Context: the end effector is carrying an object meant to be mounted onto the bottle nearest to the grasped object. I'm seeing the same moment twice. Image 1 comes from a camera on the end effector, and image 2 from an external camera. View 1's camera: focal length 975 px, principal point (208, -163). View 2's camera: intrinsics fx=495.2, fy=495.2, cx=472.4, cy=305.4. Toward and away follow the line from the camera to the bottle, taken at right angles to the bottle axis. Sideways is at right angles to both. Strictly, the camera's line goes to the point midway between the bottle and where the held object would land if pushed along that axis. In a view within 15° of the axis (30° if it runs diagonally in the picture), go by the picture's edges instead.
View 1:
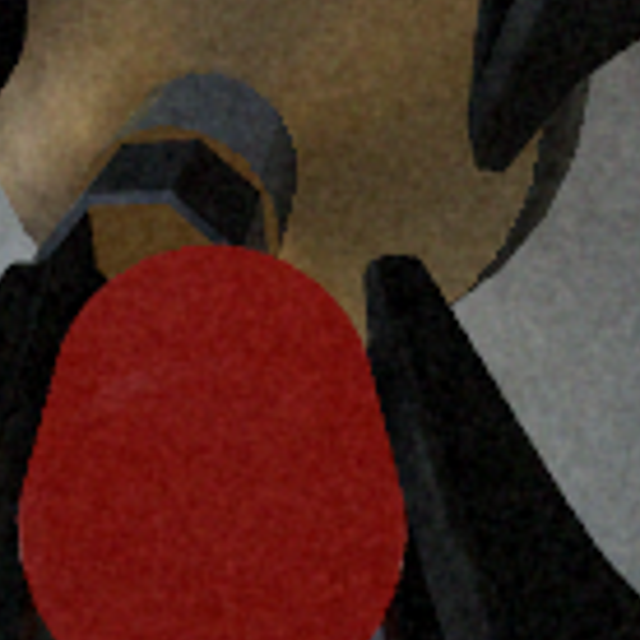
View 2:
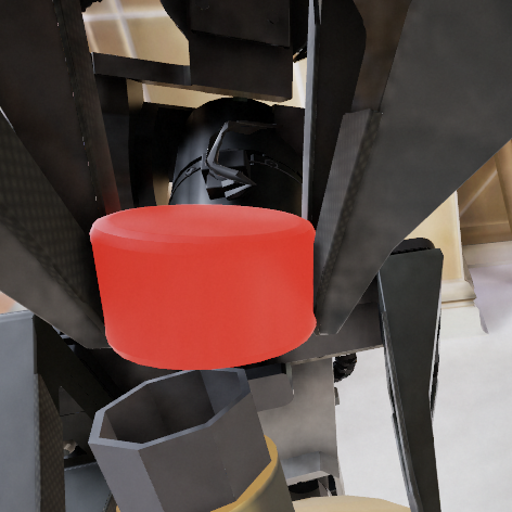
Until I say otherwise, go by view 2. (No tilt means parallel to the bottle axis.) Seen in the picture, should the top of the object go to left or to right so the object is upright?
left

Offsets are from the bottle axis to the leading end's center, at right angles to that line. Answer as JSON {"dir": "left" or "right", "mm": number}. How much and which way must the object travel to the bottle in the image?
{"dir": "left", "mm": 10}
